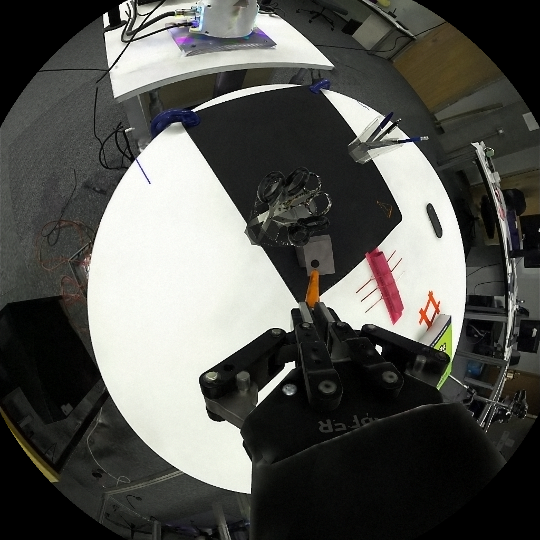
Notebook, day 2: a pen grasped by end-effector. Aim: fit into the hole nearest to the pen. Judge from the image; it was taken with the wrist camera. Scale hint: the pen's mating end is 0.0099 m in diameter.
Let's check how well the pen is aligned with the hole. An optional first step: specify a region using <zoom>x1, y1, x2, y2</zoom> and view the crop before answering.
<zoom>260, 220, 360, 320</zoom>
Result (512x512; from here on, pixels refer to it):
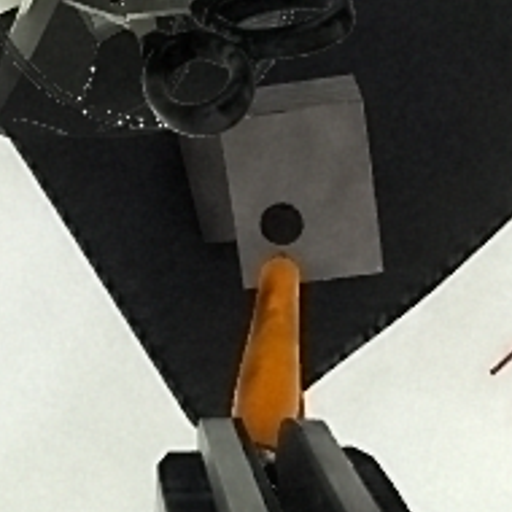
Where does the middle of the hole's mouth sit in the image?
[281, 224]
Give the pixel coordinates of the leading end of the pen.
[282, 254]
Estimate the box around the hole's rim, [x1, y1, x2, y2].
[259, 202, 303, 245]
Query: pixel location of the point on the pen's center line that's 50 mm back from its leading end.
[276, 320]
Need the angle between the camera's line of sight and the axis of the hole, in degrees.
16 deg
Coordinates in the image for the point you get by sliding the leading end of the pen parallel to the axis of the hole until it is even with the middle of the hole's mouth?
[282, 252]
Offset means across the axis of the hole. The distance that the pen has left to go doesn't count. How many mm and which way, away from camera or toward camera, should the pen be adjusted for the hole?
7.9 mm toward the camera.
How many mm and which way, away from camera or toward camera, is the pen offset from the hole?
7.9 mm away from the camera.
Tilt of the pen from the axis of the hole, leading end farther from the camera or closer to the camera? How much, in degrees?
0 deg
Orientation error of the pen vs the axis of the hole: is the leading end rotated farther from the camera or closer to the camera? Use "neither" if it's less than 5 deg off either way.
neither
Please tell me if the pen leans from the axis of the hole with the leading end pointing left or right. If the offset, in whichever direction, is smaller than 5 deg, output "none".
none
